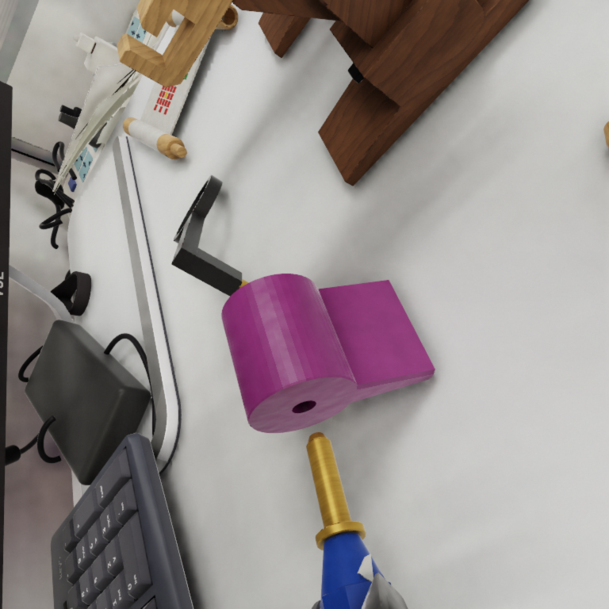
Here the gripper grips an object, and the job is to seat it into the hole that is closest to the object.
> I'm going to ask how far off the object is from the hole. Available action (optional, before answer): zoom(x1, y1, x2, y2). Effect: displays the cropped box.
zoom(240, 360, 410, 530)
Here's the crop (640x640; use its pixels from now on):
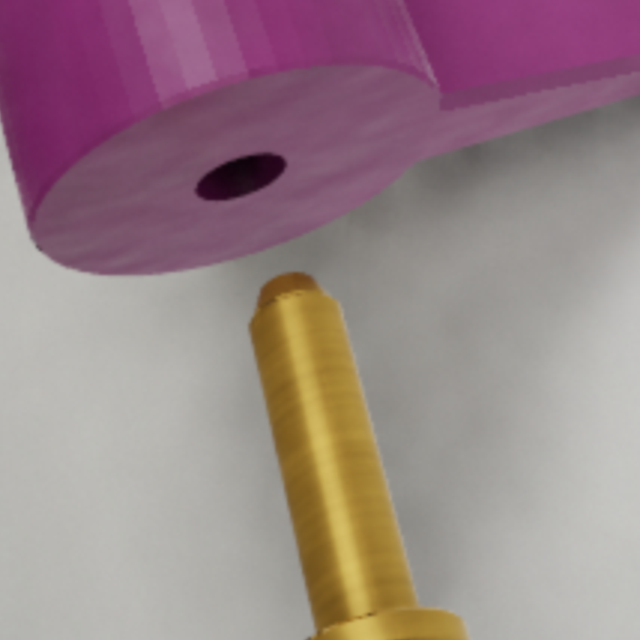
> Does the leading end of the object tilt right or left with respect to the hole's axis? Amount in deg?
4.4° right
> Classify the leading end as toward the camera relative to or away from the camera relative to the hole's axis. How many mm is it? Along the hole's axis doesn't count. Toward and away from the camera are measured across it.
4.7 mm toward
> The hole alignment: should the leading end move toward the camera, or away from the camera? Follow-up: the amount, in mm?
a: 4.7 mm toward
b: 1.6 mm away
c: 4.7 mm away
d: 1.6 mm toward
c
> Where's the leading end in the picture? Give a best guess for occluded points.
(286, 285)
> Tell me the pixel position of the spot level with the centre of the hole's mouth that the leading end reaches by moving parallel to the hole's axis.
(243, 154)
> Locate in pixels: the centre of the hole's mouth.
(241, 177)
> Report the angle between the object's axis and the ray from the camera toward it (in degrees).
60.9
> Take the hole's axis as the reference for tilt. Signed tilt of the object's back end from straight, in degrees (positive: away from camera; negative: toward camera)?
-9.9°
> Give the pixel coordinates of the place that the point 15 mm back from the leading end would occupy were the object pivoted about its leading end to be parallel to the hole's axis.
(344, 457)
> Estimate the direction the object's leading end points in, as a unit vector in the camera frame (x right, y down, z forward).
[-0.20, -0.70, 0.69]
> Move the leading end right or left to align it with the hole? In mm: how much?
0.9 mm left
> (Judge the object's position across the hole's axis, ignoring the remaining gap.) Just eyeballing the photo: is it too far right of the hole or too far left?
It's too far right.
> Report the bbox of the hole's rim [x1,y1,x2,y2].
[195, 153, 286, 200]
